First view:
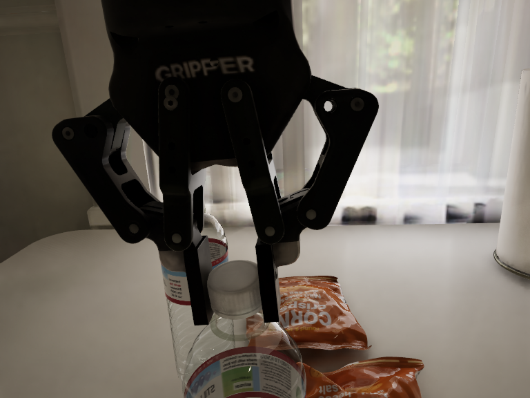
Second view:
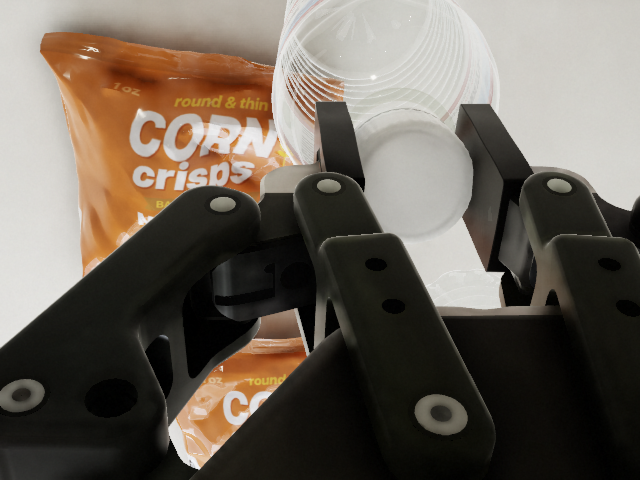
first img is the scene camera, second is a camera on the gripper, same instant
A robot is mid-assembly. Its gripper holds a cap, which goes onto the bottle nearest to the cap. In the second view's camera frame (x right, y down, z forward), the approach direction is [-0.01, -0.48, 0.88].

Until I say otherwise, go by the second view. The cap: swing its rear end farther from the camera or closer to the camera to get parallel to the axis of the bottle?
farther
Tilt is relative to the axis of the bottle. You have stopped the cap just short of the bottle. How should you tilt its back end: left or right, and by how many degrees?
Left, 5°
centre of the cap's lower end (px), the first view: (239, 299)
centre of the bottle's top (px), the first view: (240, 319)
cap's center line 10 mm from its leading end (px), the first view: (236, 282)
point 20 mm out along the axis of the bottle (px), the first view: (237, 284)
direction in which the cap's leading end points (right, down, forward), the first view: [0.11, 0.90, 0.43]
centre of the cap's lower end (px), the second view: (400, 167)
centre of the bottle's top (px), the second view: (397, 148)
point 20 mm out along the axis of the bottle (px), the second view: (406, 182)
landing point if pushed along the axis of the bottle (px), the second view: (395, 148)
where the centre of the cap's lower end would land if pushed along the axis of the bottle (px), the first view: (240, 319)
